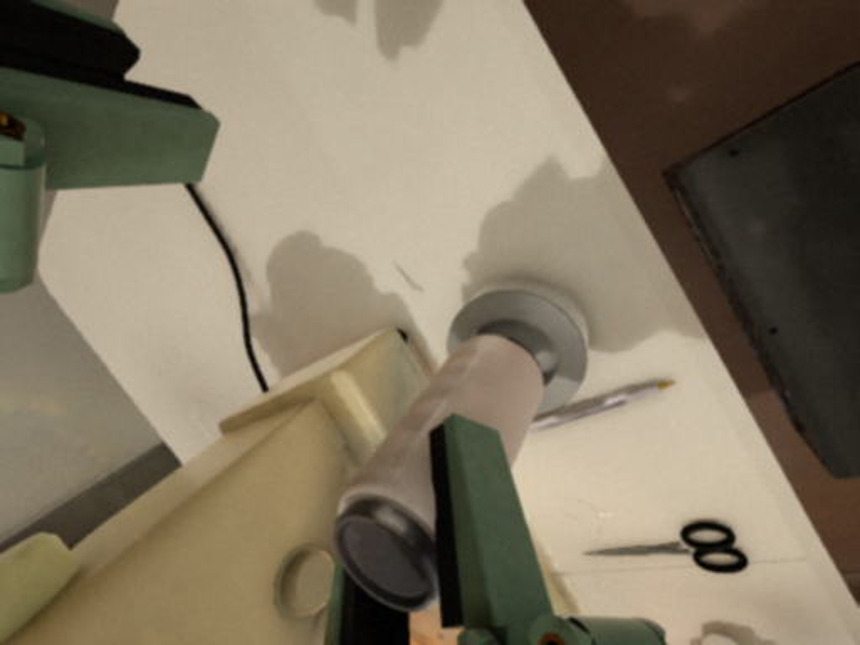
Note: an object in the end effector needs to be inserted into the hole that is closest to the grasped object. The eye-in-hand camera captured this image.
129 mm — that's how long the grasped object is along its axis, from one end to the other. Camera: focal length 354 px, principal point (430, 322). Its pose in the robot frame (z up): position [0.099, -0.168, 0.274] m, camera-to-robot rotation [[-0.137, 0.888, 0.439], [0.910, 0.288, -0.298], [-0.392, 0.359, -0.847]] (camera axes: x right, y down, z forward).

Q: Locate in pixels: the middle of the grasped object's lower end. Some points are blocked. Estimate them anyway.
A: (496, 372)
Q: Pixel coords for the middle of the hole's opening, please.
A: (511, 356)
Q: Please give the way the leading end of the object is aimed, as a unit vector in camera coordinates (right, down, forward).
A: [0.42, -0.31, 0.85]
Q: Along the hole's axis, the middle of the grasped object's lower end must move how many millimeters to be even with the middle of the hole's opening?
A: 24.1 mm
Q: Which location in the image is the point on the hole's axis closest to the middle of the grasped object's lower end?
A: (503, 374)
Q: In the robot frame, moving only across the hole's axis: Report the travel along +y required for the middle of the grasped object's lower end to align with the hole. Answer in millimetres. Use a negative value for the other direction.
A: 4.2
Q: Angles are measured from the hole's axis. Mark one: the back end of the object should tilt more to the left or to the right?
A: right
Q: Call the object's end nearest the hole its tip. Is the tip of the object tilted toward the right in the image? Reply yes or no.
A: yes
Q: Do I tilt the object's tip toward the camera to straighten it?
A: Yes.
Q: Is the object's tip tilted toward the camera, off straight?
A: No.
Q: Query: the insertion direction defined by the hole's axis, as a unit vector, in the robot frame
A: [0.00, 0.00, -1.00]
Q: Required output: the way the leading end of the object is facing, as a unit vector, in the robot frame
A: [0.04, 0.04, -1.00]
